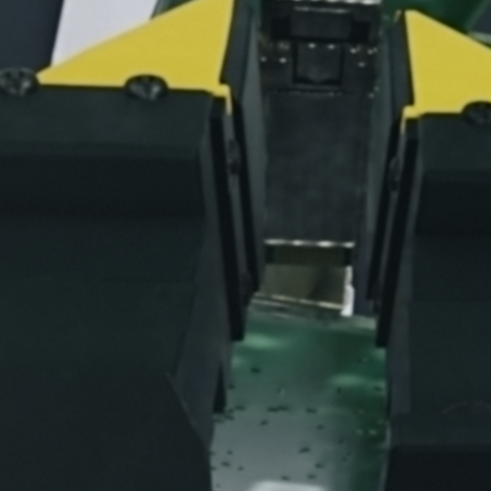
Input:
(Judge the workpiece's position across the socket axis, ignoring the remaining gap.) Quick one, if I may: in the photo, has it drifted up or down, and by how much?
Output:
Down, 2 mm
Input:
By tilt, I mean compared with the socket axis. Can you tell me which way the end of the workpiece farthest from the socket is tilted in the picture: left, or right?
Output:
Left
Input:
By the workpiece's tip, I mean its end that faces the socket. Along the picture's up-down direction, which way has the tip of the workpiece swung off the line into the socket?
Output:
Downward
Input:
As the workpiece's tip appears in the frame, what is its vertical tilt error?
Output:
Tip tilted down
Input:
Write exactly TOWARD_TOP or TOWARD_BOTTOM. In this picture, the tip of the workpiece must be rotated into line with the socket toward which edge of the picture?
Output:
TOWARD_TOP
